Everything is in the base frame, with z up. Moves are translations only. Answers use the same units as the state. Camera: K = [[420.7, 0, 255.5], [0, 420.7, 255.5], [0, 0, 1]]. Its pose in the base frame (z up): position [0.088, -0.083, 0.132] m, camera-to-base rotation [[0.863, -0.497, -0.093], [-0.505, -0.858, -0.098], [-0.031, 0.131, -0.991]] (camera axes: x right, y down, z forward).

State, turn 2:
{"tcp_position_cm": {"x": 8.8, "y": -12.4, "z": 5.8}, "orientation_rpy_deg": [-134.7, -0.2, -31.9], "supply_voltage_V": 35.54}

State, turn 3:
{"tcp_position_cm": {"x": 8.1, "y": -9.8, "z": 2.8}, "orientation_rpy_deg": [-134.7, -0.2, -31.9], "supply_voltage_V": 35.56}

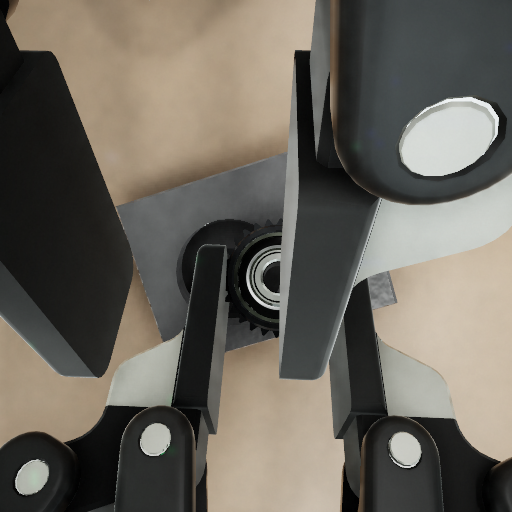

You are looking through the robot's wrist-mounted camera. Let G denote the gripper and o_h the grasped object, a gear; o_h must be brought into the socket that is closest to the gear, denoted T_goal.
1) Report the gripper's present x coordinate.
8.1
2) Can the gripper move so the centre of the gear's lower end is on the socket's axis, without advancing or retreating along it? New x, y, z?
{"x": 7.0, "y": -9.0, "z": 2.8}
